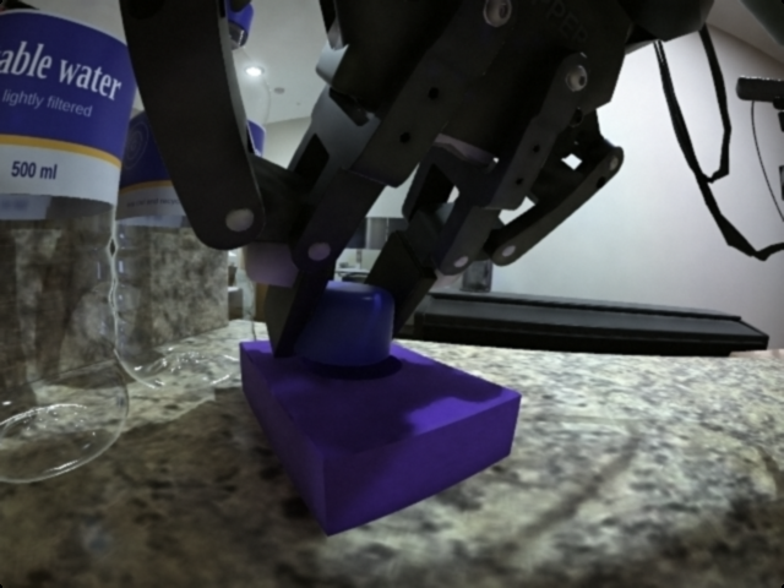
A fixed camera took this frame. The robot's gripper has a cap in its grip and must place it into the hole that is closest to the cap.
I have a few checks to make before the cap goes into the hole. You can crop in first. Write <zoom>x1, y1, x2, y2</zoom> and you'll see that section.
<zoom>240, 180, 440, 380</zoom>
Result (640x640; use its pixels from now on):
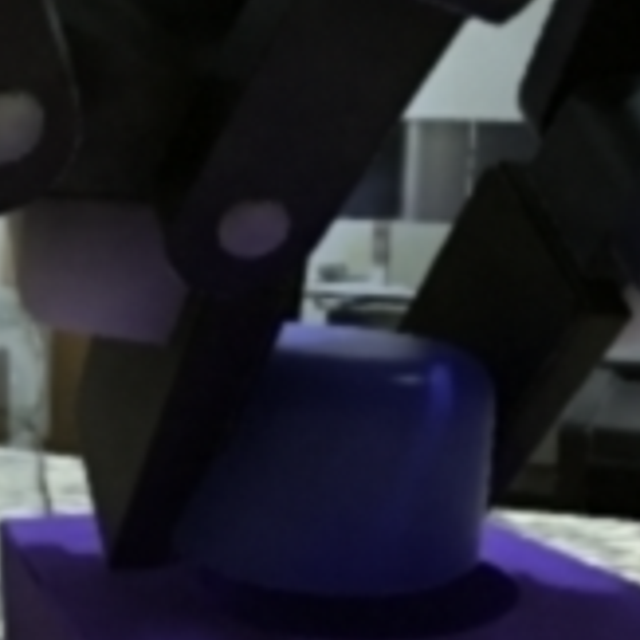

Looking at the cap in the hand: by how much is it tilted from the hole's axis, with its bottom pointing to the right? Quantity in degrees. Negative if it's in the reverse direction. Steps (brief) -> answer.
Bottom at (323, 540)
20 mm back along its center line: (340, 340)
If it were straight, that would be at (328, 338)
The difference has a component of 11.2 px to the right
At about 10.41 px/mm, that's 11.2 / 10.41 = 1.1 mm
Its top leans asin(1.1 / 20) = 3° that way, so its bottom points to the left
So: -3
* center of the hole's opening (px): (357, 583)
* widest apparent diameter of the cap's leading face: 315 px
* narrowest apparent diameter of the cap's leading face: 98 px
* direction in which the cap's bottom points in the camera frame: [-0.11, 0.98, 0.14]
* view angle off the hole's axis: 72 degrees
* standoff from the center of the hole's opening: 4.6 mm
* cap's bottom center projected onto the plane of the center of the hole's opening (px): (322, 584)
